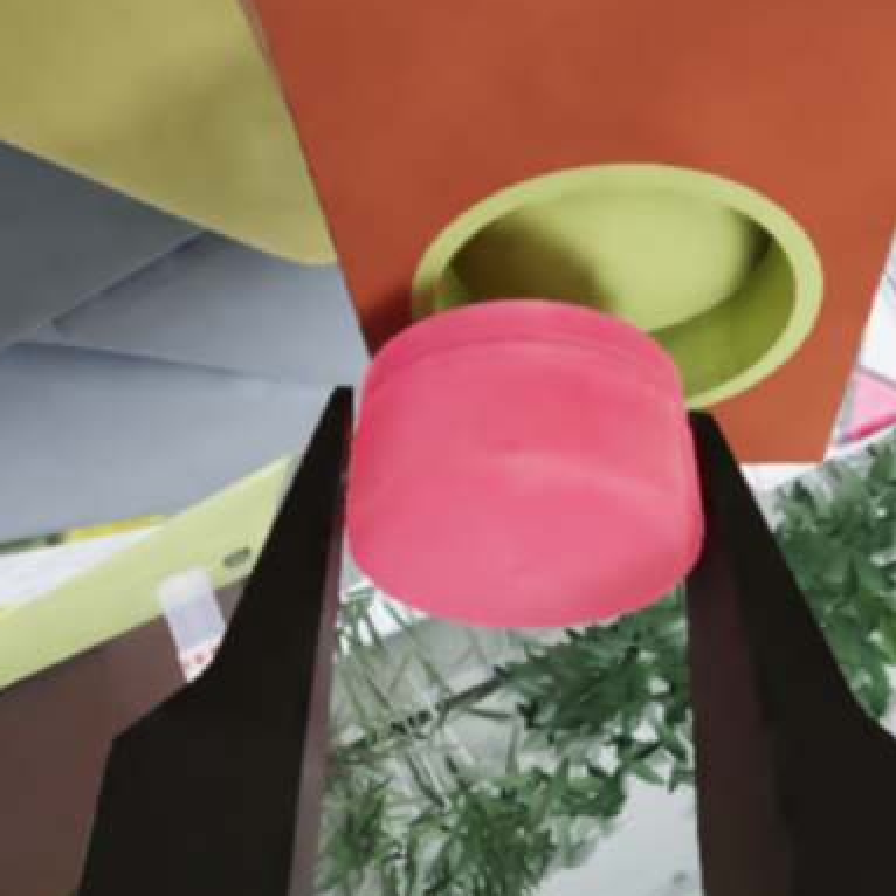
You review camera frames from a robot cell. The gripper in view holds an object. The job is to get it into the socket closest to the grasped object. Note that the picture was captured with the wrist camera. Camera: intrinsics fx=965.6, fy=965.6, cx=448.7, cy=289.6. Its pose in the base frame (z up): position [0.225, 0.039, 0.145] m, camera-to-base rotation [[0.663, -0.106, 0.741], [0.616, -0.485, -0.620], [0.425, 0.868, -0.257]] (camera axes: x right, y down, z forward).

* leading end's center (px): [519, 399]
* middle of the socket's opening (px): [611, 313]
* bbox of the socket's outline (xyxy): [434, 185, 796, 411]
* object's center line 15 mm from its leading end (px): [522, 537]
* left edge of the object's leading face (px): [363, 405]
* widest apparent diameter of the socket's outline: 362 px
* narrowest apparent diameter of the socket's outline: 226 px
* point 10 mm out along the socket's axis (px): [617, 397]
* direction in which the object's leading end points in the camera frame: [0.03, -0.76, 0.65]
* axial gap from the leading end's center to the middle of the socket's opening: 7 mm
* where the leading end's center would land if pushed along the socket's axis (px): [520, 347]
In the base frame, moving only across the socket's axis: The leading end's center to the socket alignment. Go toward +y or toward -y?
+y
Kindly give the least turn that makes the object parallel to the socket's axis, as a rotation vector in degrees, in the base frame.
[1, 0, 1]
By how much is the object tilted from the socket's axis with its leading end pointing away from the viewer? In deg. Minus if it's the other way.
0
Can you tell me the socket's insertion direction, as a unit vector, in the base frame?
[0.59, 0.00, -0.81]
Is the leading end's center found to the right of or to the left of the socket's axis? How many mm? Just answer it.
left, 9 mm
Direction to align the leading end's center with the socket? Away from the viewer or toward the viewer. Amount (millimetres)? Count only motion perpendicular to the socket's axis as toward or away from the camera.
toward, 5 mm
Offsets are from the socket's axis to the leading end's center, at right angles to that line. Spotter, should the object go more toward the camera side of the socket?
Yes
